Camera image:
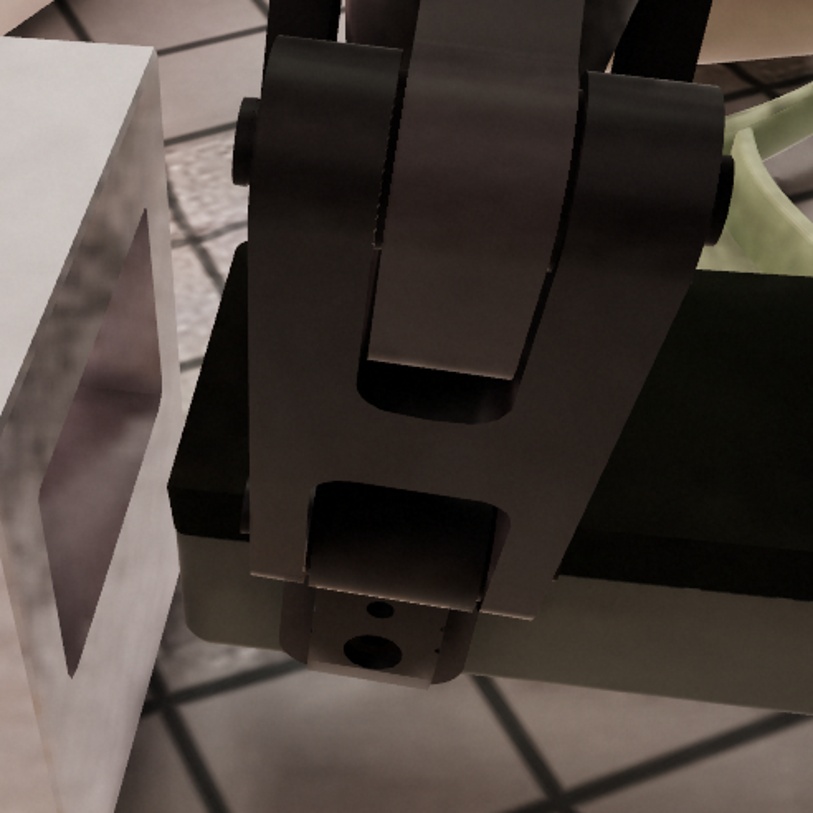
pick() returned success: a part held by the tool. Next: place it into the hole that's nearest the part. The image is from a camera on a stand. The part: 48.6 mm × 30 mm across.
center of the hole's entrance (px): (110, 438)
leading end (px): (207, 434)
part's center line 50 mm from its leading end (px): (592, 469)
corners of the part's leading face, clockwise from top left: (233, 236), (245, 391), (180, 640), (158, 489)
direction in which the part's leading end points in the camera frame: [-0.98, -0.10, 0.19]
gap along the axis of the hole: 10.8 mm
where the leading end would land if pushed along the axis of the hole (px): (128, 425)

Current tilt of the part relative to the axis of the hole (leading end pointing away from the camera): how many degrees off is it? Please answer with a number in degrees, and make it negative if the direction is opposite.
1

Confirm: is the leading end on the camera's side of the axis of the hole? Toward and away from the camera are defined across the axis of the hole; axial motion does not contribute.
no

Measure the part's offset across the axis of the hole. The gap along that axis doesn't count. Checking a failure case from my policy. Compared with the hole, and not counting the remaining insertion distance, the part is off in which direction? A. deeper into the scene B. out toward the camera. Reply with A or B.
A

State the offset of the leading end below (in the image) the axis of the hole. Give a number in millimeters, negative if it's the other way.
-2.1

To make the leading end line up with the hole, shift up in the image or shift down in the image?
down

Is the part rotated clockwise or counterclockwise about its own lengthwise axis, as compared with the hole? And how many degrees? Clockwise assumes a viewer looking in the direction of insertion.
counterclockwise, 1 deg

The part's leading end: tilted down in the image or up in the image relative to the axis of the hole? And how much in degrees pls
down, 1 deg
